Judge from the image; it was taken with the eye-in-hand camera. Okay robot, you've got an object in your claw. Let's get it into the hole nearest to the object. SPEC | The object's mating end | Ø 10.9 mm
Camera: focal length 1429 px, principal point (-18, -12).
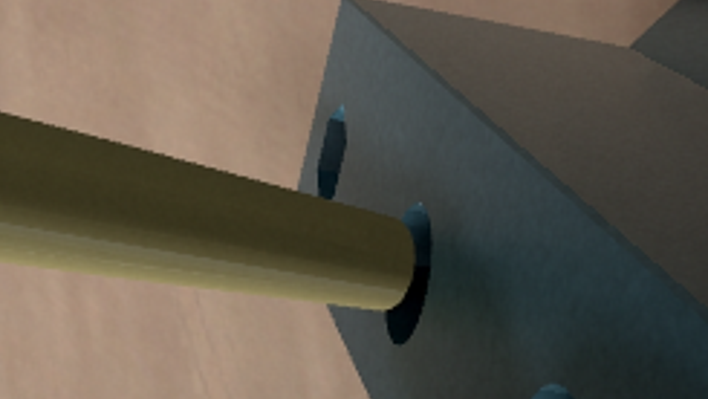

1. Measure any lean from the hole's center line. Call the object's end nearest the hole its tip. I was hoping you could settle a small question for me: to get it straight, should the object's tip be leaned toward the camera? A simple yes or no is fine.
Yes
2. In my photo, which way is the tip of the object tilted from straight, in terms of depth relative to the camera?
Away from the camera
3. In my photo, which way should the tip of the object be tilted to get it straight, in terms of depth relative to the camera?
Toward the camera
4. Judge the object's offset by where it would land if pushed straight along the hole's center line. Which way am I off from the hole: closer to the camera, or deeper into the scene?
Deeper into the scene.
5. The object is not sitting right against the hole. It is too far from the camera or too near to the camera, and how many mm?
Too far from the camera, by 2 mm.
